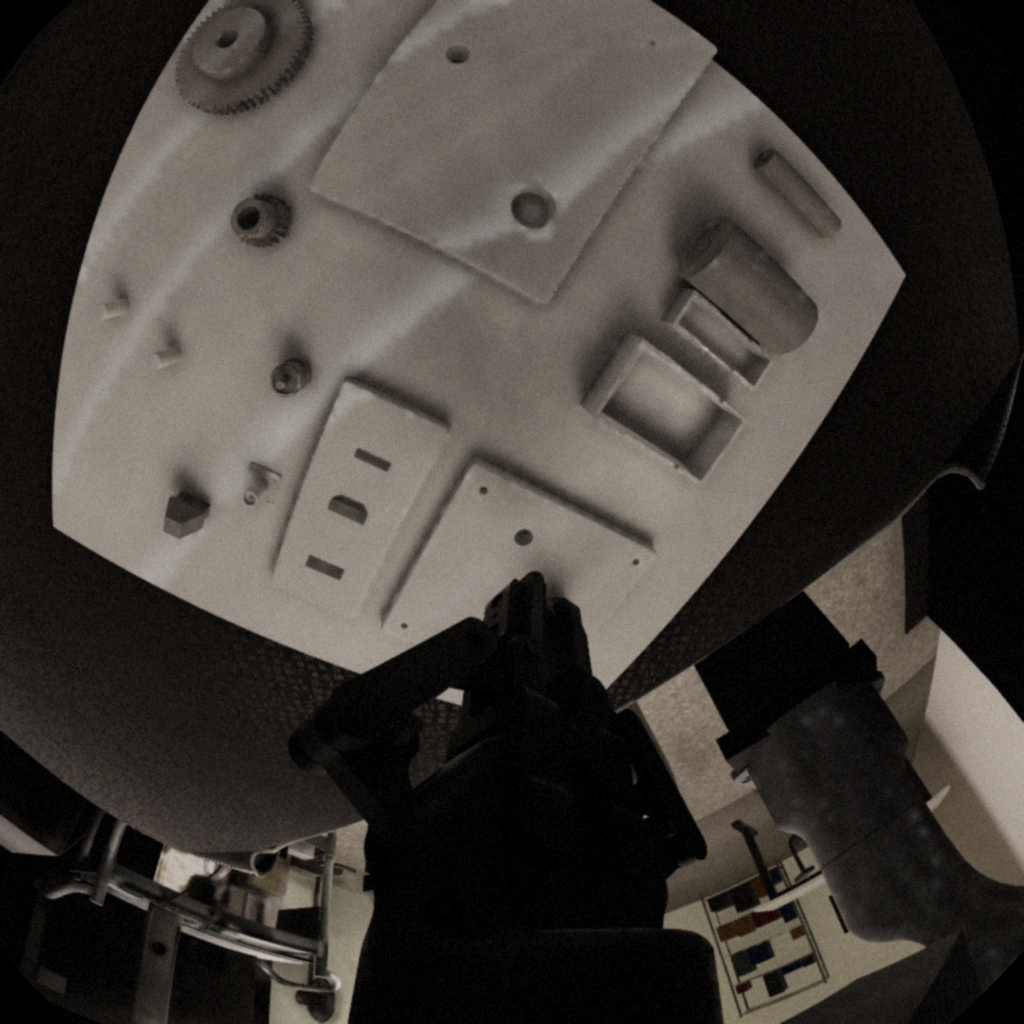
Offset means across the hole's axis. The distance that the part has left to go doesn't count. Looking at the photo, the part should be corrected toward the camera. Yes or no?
Yes
